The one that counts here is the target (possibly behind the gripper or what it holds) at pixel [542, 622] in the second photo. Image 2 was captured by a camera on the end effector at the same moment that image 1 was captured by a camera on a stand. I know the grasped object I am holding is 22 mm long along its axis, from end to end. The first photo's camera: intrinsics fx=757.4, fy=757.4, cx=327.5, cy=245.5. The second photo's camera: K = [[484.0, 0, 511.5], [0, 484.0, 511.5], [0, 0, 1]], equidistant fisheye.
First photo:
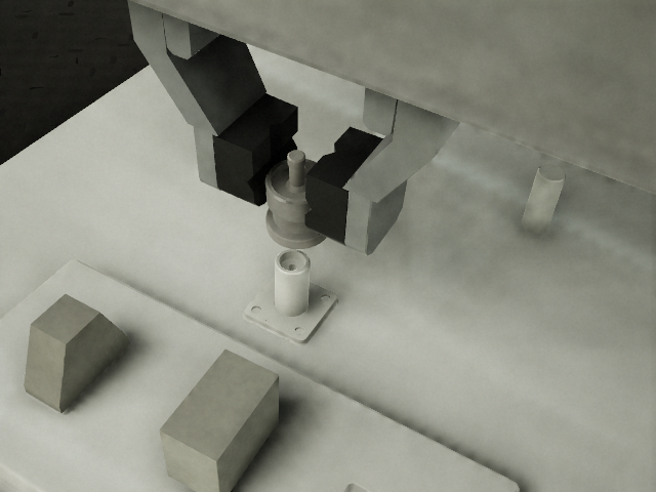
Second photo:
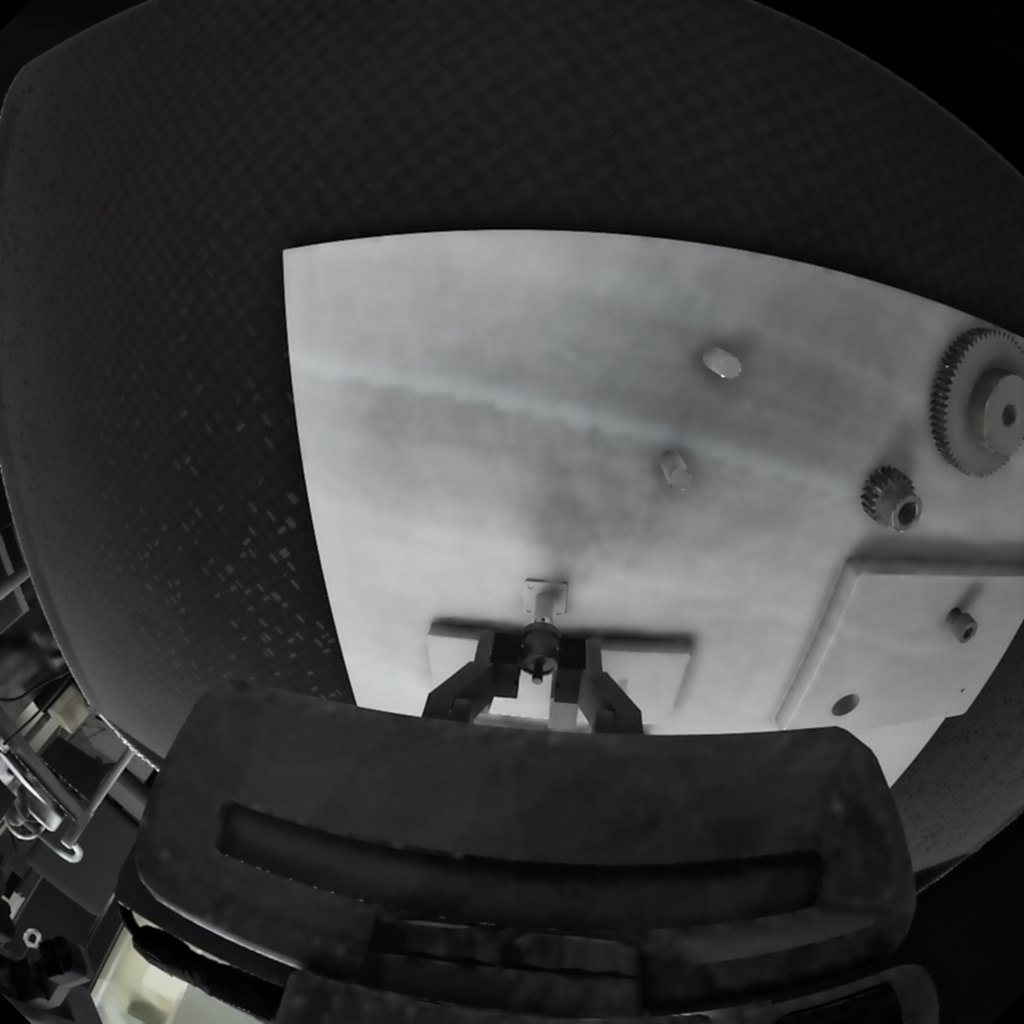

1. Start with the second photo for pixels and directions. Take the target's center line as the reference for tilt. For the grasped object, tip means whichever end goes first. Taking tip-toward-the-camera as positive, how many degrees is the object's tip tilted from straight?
7 degrees

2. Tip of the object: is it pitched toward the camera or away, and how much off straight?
Toward, 7°

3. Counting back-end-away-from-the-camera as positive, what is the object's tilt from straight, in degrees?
7 degrees

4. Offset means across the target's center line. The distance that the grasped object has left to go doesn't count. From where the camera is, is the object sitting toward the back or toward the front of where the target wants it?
front

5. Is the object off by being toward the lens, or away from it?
Toward the lens, 2.3 mm.

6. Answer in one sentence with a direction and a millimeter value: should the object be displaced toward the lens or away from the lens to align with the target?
It should be displaced 2.3 mm away from the lens.
